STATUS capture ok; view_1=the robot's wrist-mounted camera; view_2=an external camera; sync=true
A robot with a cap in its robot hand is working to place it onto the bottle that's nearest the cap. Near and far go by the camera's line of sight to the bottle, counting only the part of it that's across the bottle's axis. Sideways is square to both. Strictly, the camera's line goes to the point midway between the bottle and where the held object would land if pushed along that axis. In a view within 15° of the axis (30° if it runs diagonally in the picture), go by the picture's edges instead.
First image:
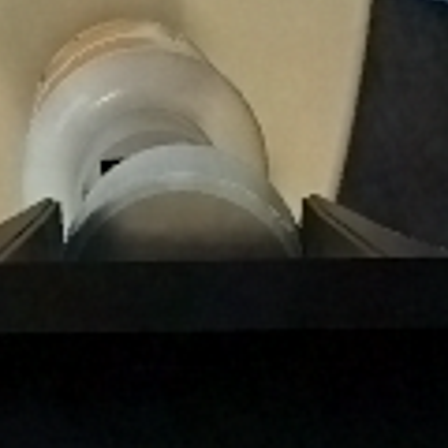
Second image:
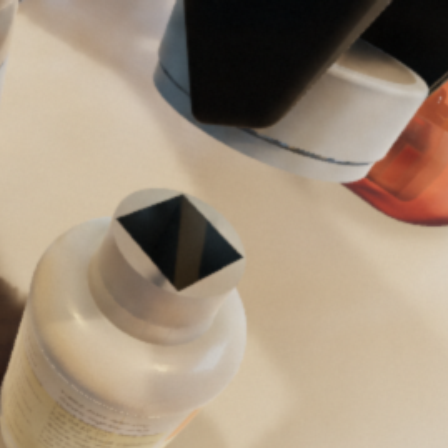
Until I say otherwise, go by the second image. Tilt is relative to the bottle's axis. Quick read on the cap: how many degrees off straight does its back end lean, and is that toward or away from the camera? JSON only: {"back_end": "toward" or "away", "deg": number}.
{"back_end": "away", "deg": 10}
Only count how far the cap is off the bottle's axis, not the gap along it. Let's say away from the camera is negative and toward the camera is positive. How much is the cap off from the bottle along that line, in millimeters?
+2.5 mm
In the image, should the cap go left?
Yes
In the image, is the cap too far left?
No
